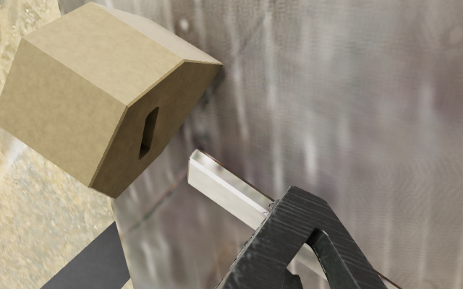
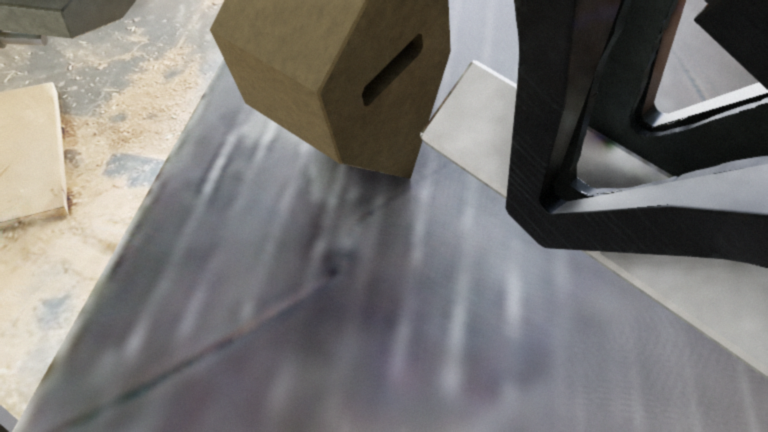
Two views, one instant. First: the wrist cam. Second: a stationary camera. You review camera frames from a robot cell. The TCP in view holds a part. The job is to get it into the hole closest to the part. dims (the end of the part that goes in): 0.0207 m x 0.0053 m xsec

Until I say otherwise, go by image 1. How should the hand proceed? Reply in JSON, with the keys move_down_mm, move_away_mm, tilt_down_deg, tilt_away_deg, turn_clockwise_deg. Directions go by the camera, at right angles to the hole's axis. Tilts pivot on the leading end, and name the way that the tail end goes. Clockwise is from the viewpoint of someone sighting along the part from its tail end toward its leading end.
{"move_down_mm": -0.5, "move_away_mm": -0.2, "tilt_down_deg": 0, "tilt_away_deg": -5, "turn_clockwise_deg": 19}
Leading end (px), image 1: (189, 163)
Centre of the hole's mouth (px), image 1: (148, 134)
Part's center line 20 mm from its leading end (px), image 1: (246, 201)
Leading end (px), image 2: (445, 98)
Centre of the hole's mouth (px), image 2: (393, 69)
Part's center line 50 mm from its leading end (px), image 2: (648, 233)
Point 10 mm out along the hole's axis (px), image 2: (428, 88)
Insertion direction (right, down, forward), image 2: [-0.76, -0.50, 0.40]
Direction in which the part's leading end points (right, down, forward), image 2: [-0.72, -0.58, 0.38]
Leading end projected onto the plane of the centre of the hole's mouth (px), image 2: (392, 69)
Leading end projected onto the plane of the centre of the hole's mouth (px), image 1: (147, 136)
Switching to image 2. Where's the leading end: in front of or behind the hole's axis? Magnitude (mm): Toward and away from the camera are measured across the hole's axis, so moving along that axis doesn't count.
In front, 0.5 mm
